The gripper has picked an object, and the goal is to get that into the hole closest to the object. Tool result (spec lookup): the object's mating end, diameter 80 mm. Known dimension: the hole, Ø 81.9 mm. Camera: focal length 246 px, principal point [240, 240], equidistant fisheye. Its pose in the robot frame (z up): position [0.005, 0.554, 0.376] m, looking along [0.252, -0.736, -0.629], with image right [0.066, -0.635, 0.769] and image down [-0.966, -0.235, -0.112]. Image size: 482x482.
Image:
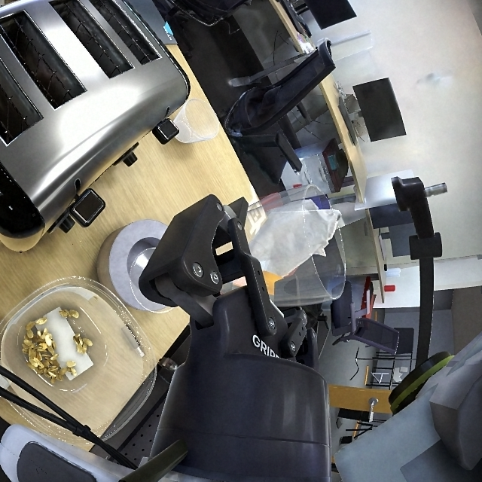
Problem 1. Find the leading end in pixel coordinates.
[158, 280]
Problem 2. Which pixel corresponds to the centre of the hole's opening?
[152, 265]
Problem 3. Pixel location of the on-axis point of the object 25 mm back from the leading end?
[170, 277]
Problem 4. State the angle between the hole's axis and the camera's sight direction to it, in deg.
30
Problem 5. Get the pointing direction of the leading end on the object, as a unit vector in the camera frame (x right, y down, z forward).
[-0.77, 0.22, 0.60]
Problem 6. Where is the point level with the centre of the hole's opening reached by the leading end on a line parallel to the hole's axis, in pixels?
[136, 279]
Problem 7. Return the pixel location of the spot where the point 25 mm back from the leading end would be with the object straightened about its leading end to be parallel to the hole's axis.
[170, 280]
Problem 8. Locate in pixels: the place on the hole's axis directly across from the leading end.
[175, 263]
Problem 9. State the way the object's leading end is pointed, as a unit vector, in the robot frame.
[-0.12, 0.00, -0.99]
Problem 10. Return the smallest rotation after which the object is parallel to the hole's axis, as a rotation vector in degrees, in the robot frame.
[0, -7, 0]
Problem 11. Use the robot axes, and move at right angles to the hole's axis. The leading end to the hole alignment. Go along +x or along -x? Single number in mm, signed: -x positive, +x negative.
-24.5
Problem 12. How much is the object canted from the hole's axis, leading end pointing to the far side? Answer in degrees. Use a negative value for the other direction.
-1
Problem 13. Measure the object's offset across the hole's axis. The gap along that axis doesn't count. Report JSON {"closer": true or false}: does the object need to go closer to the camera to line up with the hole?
{"closer": false}
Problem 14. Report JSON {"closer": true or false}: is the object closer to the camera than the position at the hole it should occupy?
{"closer": true}
